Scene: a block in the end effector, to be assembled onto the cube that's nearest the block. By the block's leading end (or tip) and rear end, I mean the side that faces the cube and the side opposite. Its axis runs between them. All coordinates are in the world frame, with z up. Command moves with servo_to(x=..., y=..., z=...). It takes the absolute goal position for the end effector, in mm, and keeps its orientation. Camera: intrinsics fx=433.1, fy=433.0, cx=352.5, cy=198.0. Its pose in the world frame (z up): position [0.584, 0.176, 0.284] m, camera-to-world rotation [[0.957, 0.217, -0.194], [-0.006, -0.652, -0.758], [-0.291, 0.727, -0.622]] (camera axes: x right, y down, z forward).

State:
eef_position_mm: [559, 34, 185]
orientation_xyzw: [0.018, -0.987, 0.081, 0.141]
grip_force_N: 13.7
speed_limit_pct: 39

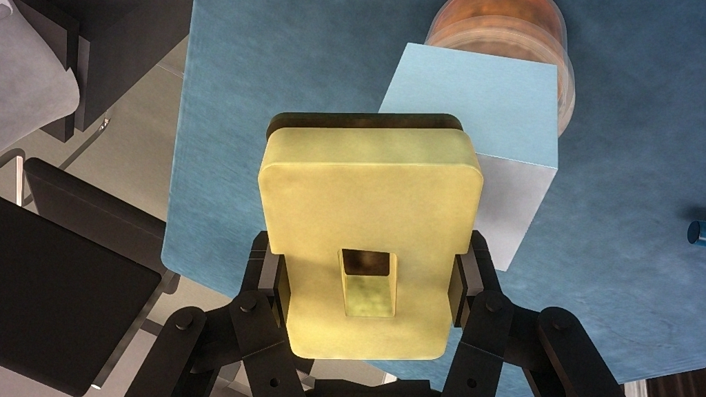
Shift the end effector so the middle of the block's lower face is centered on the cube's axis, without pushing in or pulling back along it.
servo_to(x=590, y=35, z=185)
